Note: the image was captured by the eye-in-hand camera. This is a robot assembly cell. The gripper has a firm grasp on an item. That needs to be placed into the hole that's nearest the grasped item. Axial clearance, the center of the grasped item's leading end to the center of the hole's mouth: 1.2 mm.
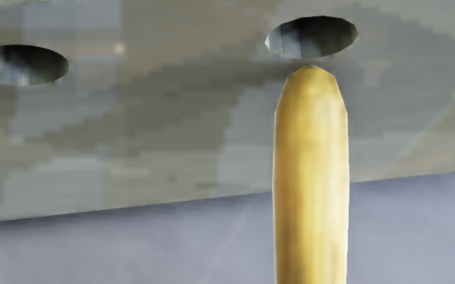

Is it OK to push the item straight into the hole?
No. Swing the item's rear end 6° right, pivoting on its leading end. Move the item 10.1 mm towards the camera. Then push it straight in.
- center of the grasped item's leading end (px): (311, 68)
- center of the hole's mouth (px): (311, 38)
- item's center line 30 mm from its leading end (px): (310, 230)
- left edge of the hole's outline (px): (264, 44)
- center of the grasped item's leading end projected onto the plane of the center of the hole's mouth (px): (310, 63)
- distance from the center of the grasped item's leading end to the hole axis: 10.2 mm
